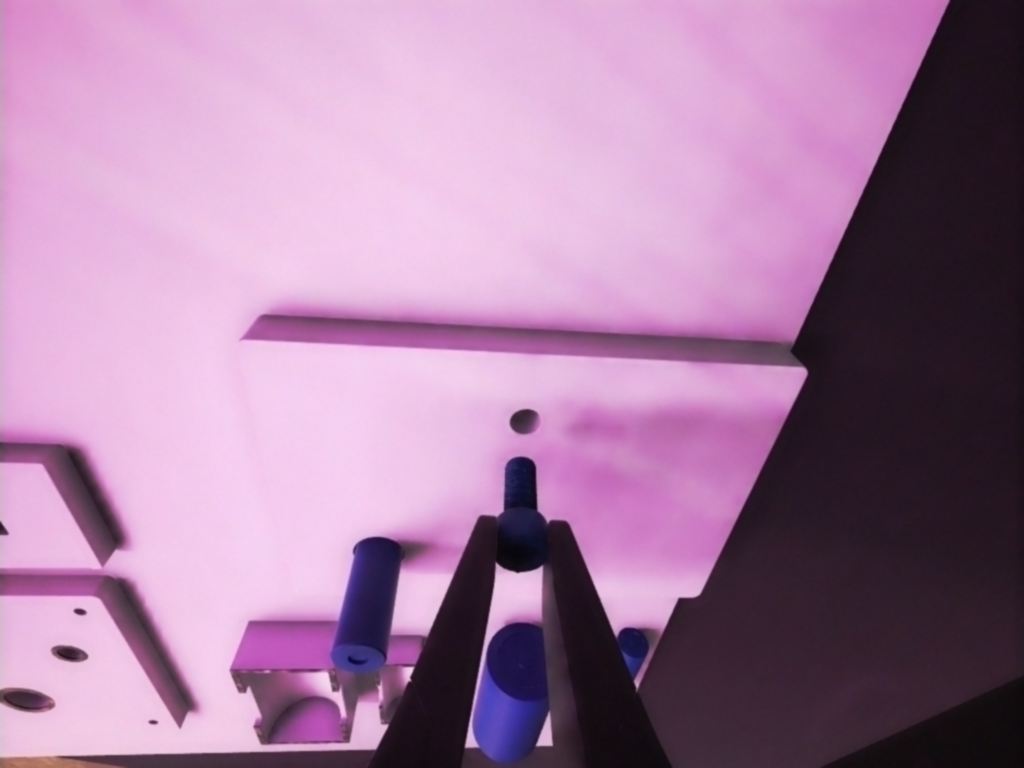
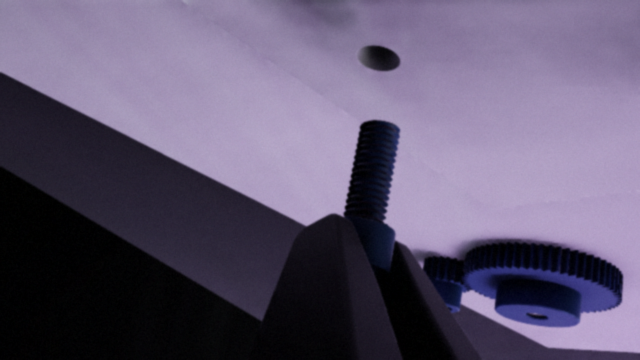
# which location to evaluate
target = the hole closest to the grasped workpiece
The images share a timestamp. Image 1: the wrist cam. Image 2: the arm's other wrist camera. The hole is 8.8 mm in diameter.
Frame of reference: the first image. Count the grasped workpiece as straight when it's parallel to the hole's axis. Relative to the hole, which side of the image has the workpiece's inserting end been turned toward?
Right
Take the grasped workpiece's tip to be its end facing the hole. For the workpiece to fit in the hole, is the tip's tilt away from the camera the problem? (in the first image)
Yes
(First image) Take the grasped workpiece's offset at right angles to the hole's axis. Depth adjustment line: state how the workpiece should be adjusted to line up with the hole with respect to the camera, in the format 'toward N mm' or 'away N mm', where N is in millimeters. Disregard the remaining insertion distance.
toward 2.1 mm
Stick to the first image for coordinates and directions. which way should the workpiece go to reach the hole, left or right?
right
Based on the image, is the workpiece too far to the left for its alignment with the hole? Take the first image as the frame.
Yes
